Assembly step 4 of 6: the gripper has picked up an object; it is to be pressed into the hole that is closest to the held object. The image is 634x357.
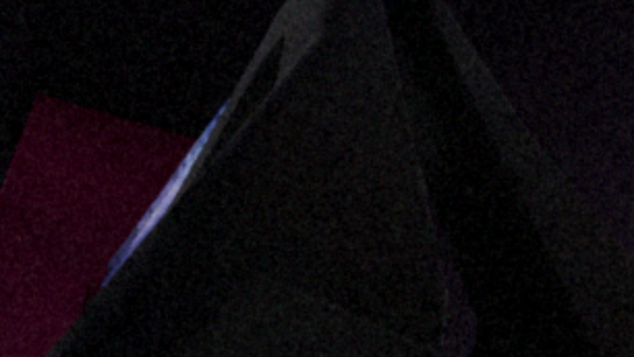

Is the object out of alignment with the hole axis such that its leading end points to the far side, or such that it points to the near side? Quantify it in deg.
10 degrees to the far side
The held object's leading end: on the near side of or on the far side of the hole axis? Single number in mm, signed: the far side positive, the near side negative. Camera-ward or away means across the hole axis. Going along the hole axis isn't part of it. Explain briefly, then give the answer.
Leading end at (106, 275), hole at (102, 300)
Gap along the axis ≈ 2.4 mm
Pushed straight in, it lands at (103, 284)
Its miss has a component of 15.8 px to the far side
Scale that way ≈ 4.76 px/mm
Offset = 15.8 / 4.76 = 3.3 mm
Answer: 3.3
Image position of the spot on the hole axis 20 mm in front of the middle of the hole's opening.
(129, 217)
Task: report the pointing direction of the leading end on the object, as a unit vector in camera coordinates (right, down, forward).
[-0.49, 0.51, 0.71]
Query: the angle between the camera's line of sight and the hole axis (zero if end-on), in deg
41
